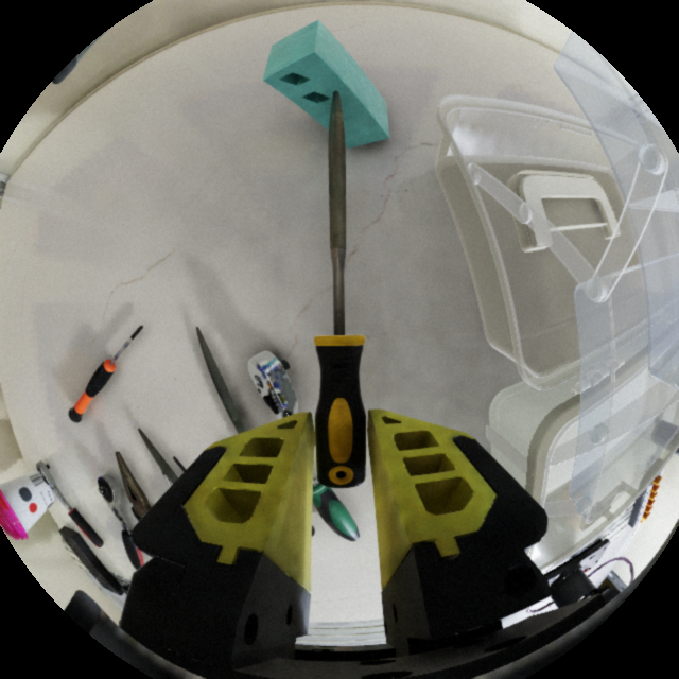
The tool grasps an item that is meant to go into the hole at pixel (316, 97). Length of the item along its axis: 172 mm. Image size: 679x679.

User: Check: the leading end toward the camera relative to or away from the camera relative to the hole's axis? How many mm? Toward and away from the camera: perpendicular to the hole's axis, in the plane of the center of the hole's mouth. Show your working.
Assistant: Leading end at (336,91), hole at (316,97)
Gap along the axis ≈ 2.7 mm
Pushed straight in, it lands at (336,88)
Its miss has a component of 9.8 px toward the camera
Scale that way ≈ 1.3 px/mm
Offset = 9.8 / 1.3 = 7.5 mm
So: 7.5 mm toward

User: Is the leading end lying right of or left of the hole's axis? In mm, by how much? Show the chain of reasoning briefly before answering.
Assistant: Leading end at (336,91), hole at (316,97)
Gap along the axis ≈ 2.7 mm
Pushed straight in, it lands at (336,88)
Its miss has a component of 19.3 px right
Scale that way ≈ 2.05 px/mm
Offset = 19.3 / 2.05 = 9.4 mm
So: 9.4 mm right

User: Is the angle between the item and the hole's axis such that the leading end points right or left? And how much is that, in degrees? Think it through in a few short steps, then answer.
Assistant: Leading end at (336,91)
50 mm back along its center line: (336,167)
If it were straight, that would be at (334,172)
The difference has a component of 1.5 px right
At about 2.53 px/mm, that's 1.5 / 2.53 = 0.6 mm
Its back end leans asin(0.6 / 50) = 1° that way, so its leading end points left
So: 1° left
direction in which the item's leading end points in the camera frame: [-0.01, -1.00, -0.03]
